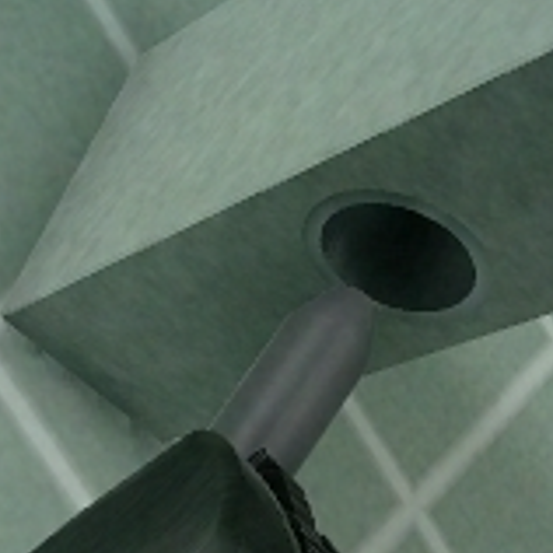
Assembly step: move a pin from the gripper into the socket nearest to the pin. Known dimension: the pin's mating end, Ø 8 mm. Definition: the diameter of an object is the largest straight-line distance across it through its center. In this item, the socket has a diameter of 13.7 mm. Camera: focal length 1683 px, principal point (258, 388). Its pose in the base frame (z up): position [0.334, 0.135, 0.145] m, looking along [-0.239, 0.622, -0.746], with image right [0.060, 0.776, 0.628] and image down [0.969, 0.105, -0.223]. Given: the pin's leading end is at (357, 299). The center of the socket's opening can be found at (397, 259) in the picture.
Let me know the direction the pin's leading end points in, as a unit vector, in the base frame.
[-0.79, 0.57, 0.22]
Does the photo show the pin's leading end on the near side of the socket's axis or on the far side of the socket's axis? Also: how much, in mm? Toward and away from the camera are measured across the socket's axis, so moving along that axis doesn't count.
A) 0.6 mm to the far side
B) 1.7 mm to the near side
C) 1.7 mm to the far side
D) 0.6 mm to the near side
C
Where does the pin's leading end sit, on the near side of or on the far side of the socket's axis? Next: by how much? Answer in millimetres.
far side, 1.7 mm
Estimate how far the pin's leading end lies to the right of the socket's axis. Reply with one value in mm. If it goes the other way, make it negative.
-1.9
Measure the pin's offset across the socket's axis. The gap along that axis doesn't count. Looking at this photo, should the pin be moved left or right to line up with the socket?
It should be moved right.
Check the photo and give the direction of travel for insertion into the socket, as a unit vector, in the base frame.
[-0.87, 0.50, 0.00]
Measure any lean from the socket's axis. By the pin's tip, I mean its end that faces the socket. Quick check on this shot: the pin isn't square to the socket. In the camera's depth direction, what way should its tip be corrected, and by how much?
Away from the camera, 8°
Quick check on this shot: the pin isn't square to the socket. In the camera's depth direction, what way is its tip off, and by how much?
Toward the camera, 8°
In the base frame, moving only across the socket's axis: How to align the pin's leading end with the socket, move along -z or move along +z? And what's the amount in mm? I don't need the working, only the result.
+z, 2.4 mm
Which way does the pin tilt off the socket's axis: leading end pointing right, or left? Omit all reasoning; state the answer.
right
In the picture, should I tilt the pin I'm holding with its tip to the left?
Yes
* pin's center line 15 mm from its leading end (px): (263, 435)
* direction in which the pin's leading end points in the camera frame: [0.53, -0.76, 0.38]
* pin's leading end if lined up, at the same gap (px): (382, 296)
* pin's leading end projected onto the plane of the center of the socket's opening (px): (372, 262)
